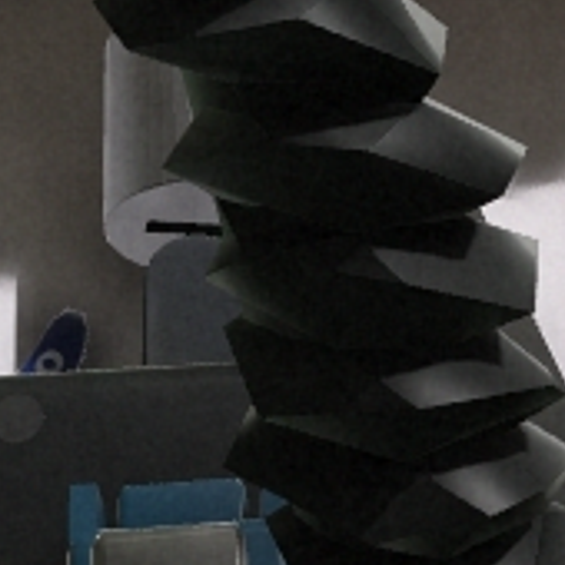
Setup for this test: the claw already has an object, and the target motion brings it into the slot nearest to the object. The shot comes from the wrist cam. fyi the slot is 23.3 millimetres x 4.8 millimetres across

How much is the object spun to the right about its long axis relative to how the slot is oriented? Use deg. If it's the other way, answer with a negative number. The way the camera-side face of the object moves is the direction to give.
3
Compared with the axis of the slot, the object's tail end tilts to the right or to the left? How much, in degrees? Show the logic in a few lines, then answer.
Leading end at (203, 239)
20 mm back along its center line: (205, 332)
If it were straight, that would be at (206, 339)
The difference has a component of 0.2 px to the left
At about 5.7 px/mm, that's 0.2 / 5.7 = 0.0 mm
Its tail end leans asin(0.0 / 20) = 0° that way
Final answer: 0 degrees
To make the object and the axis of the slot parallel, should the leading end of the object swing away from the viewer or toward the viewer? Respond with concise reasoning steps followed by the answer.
If it were straight, the object would be seen about 62° from end-on
It's seen about 54° from end-on
Its tail end leans 62 - 54 = 8° toward the viewer, so its leading end points away from the viewer
Final answer: Toward
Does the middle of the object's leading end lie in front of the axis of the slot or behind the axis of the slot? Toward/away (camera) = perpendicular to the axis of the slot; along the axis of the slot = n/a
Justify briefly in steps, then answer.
Leading end at (203, 239), slot at (205, 229)
Gap along the axis ≈ 8.0 mm
Pushed straight in, it lands at (202, 201)
Its miss has a component of 28.2 px toward the viewer
Scale that way ≈ 2.54 px/mm
Offset = 28.2 / 2.54 = 11.1 mm
Final answer: In front
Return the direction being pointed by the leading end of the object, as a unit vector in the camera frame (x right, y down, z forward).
[-0.08, -0.79, 0.61]
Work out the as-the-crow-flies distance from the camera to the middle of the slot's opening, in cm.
27.9 cm
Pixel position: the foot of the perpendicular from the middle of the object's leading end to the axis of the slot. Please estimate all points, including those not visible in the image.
(207, 266)
